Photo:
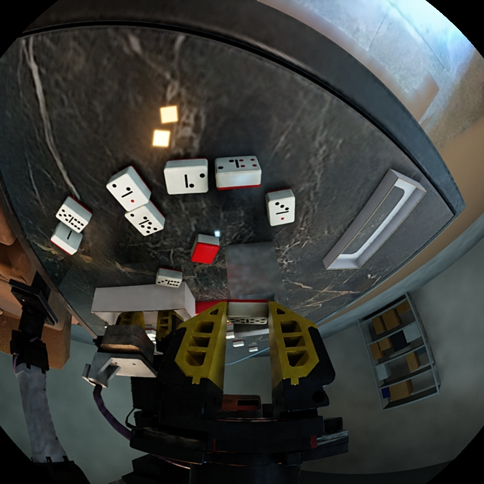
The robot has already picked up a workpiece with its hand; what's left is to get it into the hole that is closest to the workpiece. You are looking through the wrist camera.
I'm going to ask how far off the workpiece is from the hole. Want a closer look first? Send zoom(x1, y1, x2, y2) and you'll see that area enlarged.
zoom(200, 270, 310, 380)
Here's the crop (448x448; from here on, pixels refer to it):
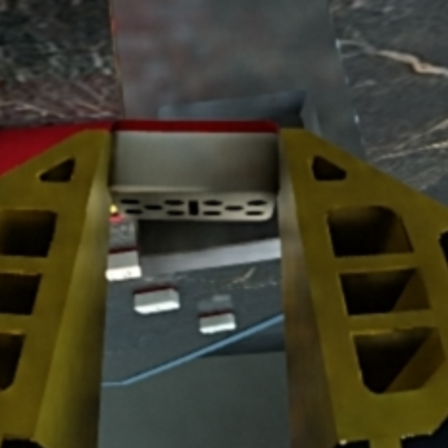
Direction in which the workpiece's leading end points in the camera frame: [0.04, 0.58, 0.82]
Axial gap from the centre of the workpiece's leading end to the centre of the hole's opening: 10.3 mm
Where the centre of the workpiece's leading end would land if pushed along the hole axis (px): (192, 204)
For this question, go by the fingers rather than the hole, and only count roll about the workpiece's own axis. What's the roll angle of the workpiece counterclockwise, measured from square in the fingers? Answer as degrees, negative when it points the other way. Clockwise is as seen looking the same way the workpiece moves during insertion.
-1
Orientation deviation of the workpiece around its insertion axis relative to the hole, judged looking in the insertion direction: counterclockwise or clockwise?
clockwise
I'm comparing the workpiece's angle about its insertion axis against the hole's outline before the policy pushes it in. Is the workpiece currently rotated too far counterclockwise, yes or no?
No.
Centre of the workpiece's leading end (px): (195, 188)
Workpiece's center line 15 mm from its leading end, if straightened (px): (199, 160)
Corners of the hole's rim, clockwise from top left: (157, 106), (310, 88), (327, 163), (167, 184)
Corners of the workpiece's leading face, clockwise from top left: (121, 154), (269, 155), (270, 221), (118, 219)
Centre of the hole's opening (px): (241, 136)
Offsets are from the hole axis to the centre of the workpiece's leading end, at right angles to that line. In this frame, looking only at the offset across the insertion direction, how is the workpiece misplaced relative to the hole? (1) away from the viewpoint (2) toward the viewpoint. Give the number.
2
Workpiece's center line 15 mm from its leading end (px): (194, 166)
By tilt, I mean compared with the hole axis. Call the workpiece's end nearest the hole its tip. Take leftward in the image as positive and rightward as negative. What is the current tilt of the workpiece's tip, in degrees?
-3°
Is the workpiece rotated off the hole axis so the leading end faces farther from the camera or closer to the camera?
Farther
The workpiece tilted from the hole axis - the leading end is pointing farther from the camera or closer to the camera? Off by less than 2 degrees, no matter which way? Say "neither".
Farther
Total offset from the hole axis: 18.4 mm
